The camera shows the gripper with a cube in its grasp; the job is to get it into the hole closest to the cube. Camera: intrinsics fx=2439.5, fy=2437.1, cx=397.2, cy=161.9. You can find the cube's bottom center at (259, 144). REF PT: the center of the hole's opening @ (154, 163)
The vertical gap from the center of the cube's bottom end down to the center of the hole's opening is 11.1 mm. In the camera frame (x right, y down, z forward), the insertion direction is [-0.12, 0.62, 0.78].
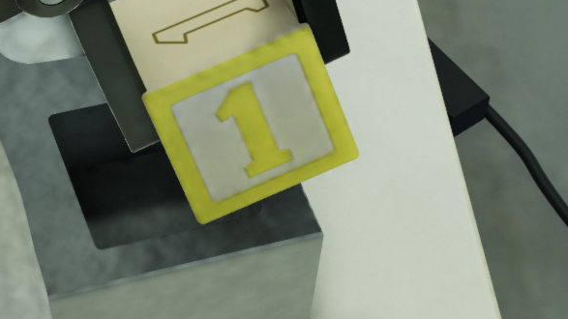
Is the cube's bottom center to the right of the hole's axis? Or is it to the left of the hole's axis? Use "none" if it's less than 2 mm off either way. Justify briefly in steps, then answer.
Bottom at (259, 144), hole at (154, 163)
Gap along the axis ≈ 11.1 mm
Pushed straight in, it lands at (254, 183)
Its miss has a component of 100.8 px to the right
Scale that way ≈ 5.58 px/mm
Offset = 100.8 / 5.58 = 18.1 mm
So: Right
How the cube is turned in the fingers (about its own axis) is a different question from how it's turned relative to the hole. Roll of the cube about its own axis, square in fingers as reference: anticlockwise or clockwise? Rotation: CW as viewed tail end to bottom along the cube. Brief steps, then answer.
Across its bottom, its midline runs from (179, 178) to (337, 111)
Square in the fingers, that would run from (180, 180) to (336, 109)
So it's rolled about 2° clockwise
So: Clockwise
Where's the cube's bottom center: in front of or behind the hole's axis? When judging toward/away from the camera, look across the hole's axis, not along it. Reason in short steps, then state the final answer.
Bottom at (259, 144), hole at (154, 163)
Gap along the axis ≈ 11.1 mm
Pushed straight in, it lands at (254, 183)
Its miss has a component of 9.8 px toward the viewer
Scale that way ≈ 4.38 px/mm
Offset = 9.8 / 4.38 = 2.2 mm
So: In front
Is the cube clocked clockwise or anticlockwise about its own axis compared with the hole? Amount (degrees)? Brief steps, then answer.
Across its bottom, its midline runs from (179, 178) to (337, 111)
Matched to the hole, that would run from (180, 180) to (336, 109)
So it's rolled about 2° clockwise
So: 2° clockwise
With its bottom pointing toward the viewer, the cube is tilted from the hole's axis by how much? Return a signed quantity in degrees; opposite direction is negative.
11
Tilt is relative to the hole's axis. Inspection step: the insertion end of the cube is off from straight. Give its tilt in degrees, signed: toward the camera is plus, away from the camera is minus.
11°
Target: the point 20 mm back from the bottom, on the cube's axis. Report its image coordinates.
(224, 58)
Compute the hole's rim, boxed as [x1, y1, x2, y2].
[46, 81, 265, 250]
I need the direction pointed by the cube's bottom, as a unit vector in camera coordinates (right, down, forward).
[0.26, 0.73, 0.63]
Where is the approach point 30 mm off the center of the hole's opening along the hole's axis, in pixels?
(162, 54)
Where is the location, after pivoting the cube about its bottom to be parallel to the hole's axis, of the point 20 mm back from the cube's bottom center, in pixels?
(268, 71)
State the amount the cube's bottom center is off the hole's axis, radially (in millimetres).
18.2
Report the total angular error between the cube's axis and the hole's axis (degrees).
25
